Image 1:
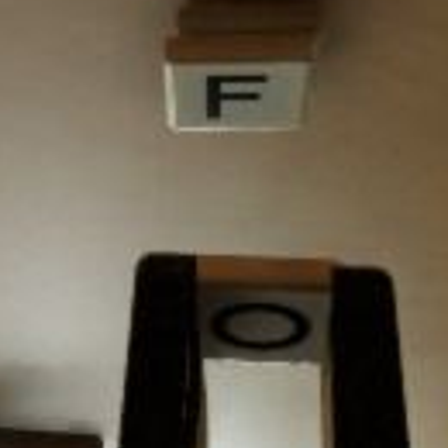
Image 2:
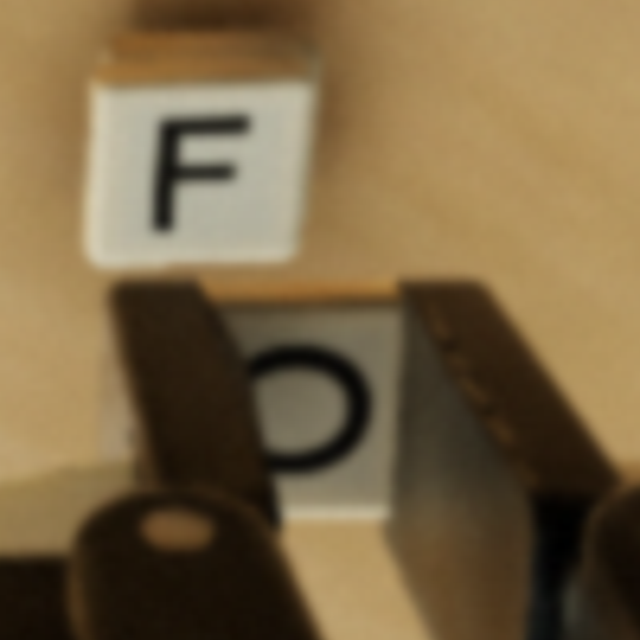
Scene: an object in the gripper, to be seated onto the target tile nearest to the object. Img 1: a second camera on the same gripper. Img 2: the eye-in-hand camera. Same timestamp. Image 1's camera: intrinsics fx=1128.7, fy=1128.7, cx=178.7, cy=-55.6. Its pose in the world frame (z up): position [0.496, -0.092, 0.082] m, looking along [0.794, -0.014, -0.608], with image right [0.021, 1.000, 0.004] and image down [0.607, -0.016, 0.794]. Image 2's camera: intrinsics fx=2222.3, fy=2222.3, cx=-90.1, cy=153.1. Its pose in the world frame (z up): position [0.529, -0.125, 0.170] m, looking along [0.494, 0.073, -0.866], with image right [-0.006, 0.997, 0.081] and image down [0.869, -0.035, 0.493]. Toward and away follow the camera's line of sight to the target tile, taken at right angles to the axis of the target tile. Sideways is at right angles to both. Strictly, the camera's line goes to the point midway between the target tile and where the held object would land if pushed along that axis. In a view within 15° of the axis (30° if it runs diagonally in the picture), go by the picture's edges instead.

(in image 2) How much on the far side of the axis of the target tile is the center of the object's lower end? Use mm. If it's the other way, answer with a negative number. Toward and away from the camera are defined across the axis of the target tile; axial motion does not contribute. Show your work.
Image 2: leading end at (284, 388), target tile at (202, 174)
Image 1: leading end at (260, 295), target tile at (237, 97)
Let g be the gap along the axis, d the offset away from image 2's camera, and s the offset to the right in image 2
s ≈ 0.0 mm
In image 2 it looks 17.6 mm out along the axis: 0.54 g + 0.84 d = 17.6
In image 1 it looks 23.6 mm out along the axis: 0.87 g + 0.47 d - 0.17 s = 23.6
Solving: g = 24.2 mm, d = 5.4 mm
Final answer: 5.4
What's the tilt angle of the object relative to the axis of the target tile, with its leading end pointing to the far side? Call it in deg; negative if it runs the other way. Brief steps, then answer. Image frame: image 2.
If it were straight, the object would be seen about 38° from end-on
It's seen about 27° from end-on
Its rear end leans 38 - 27 = 11° to the near side, so its leading end points to the far side
Final answer: 11
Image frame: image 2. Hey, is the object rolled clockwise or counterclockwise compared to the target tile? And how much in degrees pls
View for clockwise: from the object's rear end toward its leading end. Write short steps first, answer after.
Across its leading end, its midline runs from (163, 389) to (405, 387)
Matched to the target tile, that would run from (163, 389) to (405, 386)
So it's rolled about 0°
Final answer: 0°
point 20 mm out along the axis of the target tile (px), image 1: (243, 245)
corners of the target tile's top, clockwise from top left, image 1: (162, 60), (316, 58), (305, 131), (167, 133)
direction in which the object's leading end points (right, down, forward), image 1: [0.06, -0.67, 0.74]
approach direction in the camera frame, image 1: [0.00, -0.79, 0.61]
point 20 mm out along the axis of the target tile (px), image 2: (252, 303)
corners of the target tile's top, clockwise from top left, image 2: (97, 80), (321, 72), (300, 263), (87, 272)
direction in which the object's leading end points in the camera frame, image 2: [-0.02, -0.33, 0.94]
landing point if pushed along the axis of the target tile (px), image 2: (220, 223)
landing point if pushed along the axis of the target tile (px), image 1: (251, 116)
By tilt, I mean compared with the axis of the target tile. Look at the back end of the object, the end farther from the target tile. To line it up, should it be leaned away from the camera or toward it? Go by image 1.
Away
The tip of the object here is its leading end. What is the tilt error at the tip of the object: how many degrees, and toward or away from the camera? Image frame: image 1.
10° away from the camera
